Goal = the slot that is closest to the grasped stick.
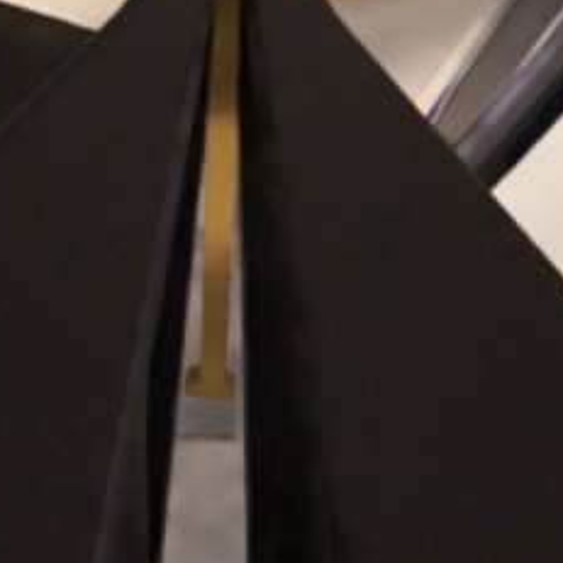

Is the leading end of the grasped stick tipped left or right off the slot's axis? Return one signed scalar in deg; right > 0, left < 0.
1
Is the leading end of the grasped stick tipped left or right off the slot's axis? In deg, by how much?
right, 1°
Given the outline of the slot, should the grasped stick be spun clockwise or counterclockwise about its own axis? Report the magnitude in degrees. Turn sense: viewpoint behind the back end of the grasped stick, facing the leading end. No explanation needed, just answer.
counterclockwise, 6°
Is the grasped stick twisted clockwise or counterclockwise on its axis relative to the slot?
clockwise
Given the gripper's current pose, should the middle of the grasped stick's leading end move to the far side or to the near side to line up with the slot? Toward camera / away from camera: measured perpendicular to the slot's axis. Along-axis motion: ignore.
far side
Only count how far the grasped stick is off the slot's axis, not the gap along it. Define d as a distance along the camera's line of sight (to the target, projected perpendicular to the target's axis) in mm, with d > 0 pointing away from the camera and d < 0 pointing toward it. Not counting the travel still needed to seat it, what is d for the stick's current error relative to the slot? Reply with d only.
-4.4
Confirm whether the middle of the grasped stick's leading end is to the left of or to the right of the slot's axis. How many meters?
right, 0.0006 m
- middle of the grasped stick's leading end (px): (210,390)
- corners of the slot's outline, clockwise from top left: (176,402), (236,404), (236,440), (174,438)
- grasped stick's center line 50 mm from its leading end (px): (216,223)
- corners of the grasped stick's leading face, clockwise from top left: (186,376), (236,384), (234,403), (184,396)
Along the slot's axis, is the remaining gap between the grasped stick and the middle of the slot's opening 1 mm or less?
no
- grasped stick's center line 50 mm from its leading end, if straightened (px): (221,223)
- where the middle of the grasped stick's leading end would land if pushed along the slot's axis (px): (206,449)
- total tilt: 1°
